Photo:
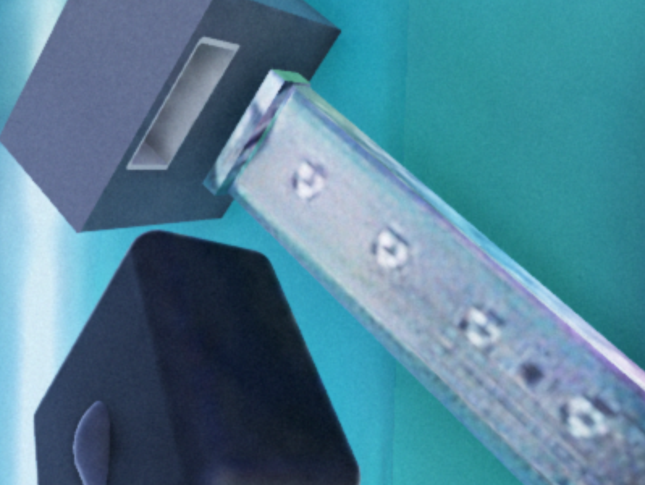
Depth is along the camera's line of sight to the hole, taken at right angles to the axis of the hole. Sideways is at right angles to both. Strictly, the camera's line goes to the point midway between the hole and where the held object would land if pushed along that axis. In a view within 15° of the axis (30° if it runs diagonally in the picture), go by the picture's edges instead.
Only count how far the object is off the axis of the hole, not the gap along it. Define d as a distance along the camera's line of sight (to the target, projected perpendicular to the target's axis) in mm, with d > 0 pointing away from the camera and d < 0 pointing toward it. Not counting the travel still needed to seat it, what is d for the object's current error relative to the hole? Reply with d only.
10.8
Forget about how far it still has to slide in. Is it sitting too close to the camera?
No
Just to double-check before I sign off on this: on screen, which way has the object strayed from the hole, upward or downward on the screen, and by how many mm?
Upward, 8.6 mm
